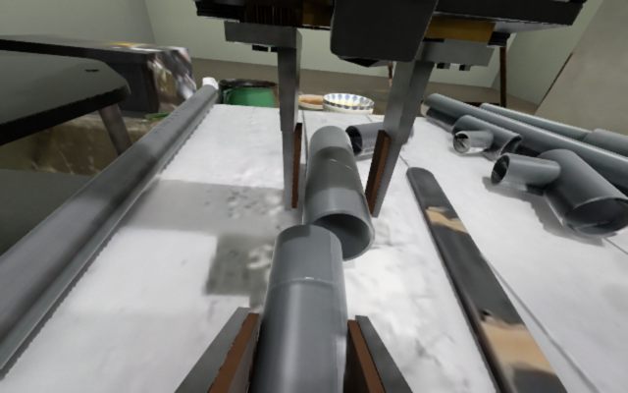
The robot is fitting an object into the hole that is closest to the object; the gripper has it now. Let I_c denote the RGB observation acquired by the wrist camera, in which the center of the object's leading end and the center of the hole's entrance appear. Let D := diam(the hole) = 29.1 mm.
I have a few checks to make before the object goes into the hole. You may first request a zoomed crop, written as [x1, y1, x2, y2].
[150, 103, 440, 393]
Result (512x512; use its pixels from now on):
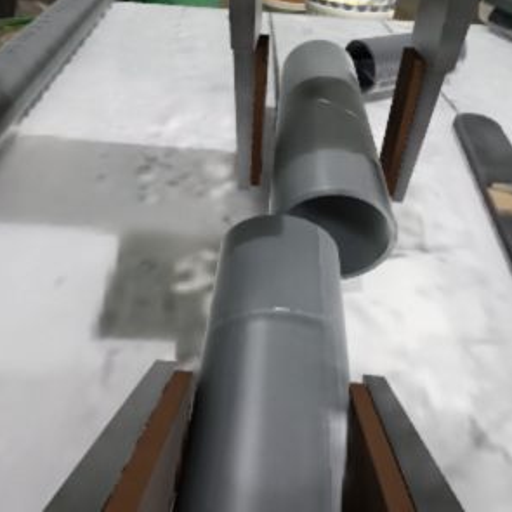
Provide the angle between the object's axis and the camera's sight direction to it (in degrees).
52°
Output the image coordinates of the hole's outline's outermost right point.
[390, 237]
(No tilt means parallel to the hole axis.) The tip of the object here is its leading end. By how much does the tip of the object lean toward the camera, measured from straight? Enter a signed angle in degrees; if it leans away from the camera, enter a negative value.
3°
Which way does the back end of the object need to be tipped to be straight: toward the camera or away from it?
The back end needs to be tipped toward the camera.
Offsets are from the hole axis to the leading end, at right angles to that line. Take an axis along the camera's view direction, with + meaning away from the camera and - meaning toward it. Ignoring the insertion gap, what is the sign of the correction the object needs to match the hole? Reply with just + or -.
+
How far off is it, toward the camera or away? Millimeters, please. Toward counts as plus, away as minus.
+4.9 mm
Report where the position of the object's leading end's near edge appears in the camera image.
[275, 214]
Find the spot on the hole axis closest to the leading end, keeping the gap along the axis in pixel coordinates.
[334, 268]
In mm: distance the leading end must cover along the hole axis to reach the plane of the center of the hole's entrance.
9.9 mm
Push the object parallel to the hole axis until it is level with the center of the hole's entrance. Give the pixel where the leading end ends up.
[281, 224]
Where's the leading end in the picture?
[279, 255]
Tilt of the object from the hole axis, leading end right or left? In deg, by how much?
Right, 1°
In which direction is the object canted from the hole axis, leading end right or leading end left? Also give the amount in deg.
Right, 1°
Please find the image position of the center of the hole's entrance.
[331, 237]
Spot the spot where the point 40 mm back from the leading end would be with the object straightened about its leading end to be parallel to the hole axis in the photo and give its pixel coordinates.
[268, 459]
